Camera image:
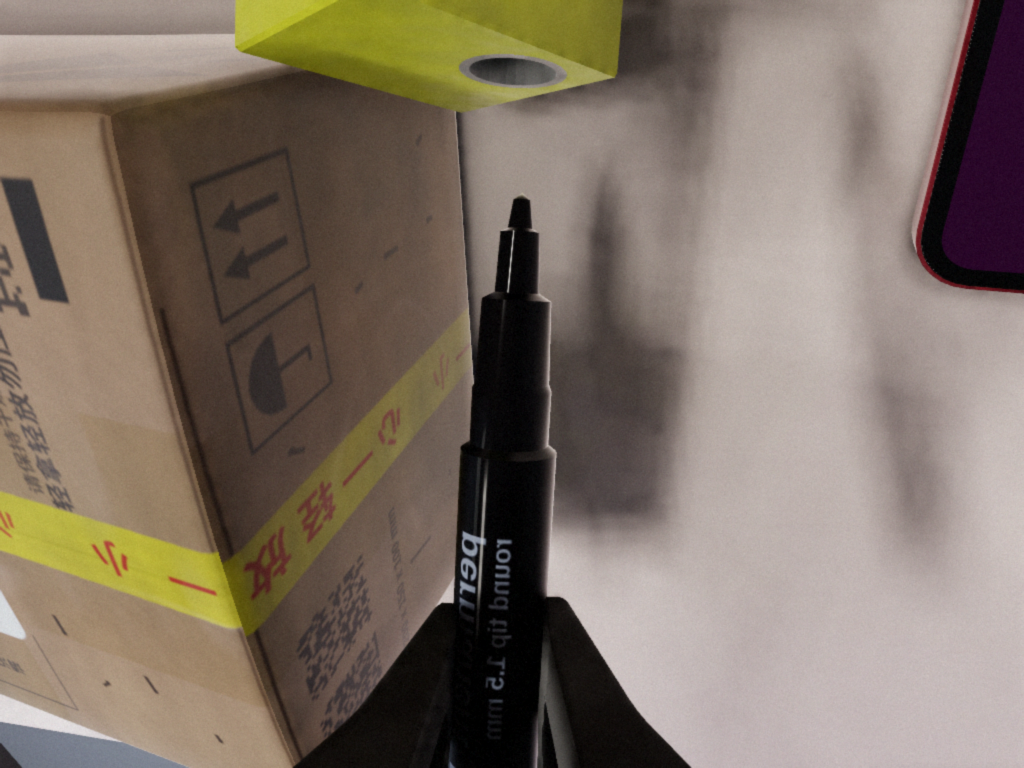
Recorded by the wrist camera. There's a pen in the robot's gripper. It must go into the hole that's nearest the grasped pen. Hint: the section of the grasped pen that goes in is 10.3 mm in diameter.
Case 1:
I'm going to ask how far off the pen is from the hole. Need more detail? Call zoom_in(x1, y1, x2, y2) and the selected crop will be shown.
zoom_in(320, 0, 880, 560)
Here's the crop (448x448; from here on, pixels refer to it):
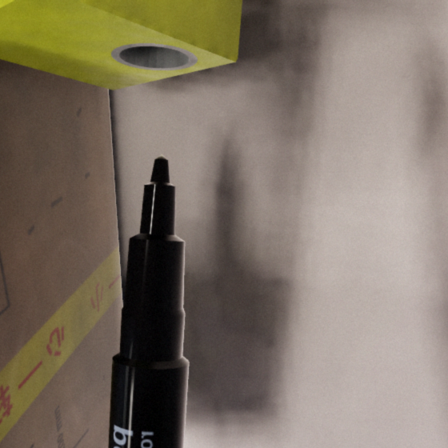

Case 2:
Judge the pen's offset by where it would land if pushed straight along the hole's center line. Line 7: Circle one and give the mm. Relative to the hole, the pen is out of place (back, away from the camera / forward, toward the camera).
Forward, toward the camera, 3.4 mm

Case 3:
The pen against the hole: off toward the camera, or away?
toward the camera

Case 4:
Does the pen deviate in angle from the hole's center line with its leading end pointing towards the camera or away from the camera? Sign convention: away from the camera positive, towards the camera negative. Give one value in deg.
0
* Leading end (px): x=161, y=154
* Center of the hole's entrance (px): x=154, y=57
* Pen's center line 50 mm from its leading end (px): x=147, y=427
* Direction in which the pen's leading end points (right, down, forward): [0.05, -0.99, -0.13]
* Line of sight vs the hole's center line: 74 deg

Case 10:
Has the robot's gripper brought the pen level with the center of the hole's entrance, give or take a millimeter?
No
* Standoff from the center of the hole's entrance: 17.0 mm
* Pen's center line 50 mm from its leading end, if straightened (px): x=144, y=427
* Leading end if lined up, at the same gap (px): x=148, y=155
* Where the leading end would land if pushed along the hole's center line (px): x=168, y=52
